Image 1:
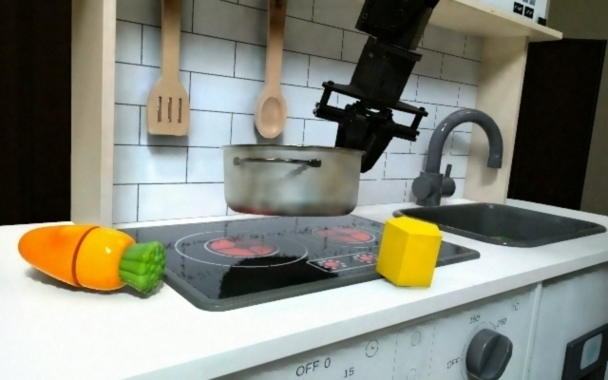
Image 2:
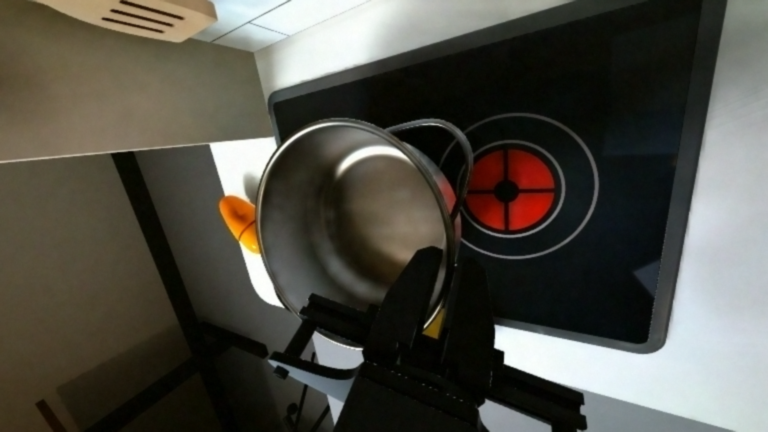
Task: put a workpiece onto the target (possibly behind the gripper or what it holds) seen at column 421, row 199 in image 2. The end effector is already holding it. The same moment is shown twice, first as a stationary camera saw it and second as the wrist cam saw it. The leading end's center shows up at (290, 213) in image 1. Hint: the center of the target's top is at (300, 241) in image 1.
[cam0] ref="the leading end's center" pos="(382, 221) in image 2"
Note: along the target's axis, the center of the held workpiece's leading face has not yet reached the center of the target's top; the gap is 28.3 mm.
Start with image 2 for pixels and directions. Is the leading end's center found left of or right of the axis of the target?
Left
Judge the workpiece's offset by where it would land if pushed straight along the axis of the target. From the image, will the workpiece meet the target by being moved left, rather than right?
No
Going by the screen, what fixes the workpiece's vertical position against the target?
Bring it higher
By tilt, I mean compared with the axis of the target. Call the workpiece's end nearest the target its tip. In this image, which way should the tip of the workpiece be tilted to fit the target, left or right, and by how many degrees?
Right, 2 degrees
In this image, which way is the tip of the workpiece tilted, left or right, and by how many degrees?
Left, 2 degrees
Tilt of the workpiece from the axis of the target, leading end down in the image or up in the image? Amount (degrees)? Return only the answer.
8° down
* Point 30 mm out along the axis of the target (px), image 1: (302, 208)
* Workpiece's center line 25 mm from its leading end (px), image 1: (291, 183)
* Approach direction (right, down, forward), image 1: [-0.08, 0.99, 0.15]
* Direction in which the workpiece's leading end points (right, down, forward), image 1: [-0.03, 1.00, 0.01]
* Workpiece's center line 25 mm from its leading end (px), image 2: (363, 230)
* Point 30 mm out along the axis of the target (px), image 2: (404, 212)
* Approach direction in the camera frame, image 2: [0.48, -0.31, 0.82]
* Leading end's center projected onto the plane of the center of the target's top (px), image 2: (400, 209)
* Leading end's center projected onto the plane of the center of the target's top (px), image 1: (288, 245)
